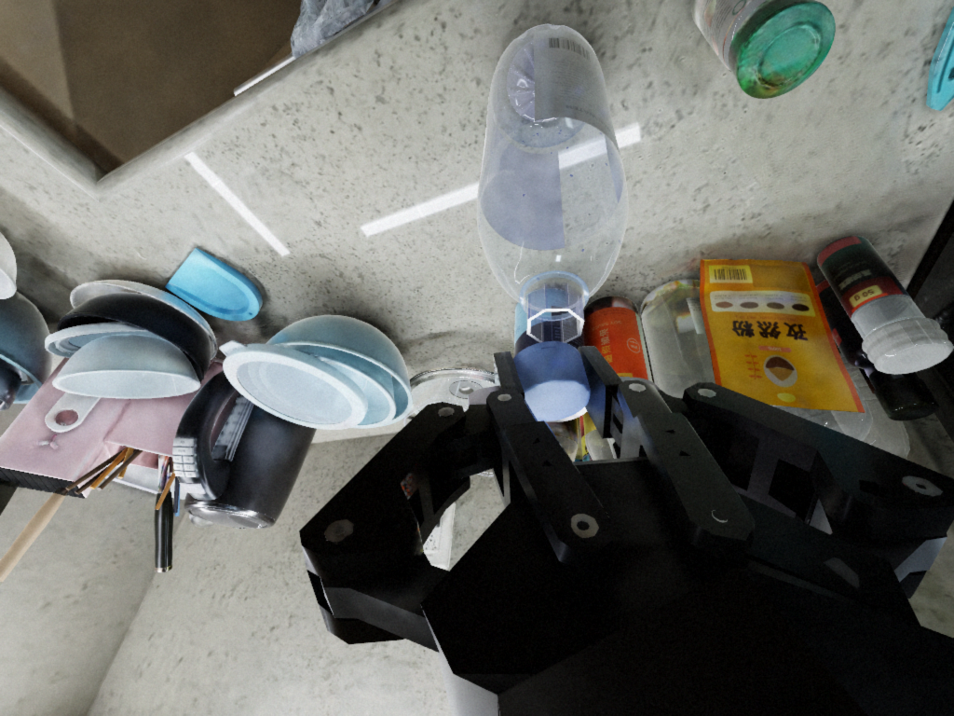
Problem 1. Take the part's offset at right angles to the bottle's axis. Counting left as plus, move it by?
-4.4 mm
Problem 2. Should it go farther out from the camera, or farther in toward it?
Farther in toward the camera, 7.9 mm.
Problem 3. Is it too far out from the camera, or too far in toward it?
Too far out from the camera, 7.9 mm.
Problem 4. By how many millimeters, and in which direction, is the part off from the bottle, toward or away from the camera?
7.9 mm away from the camera
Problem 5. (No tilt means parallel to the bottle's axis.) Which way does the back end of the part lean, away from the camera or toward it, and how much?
Toward the camera, 4 degrees.
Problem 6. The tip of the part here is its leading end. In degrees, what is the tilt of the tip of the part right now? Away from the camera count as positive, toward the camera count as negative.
+4°
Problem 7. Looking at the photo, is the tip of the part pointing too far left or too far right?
It's pointing too far left.
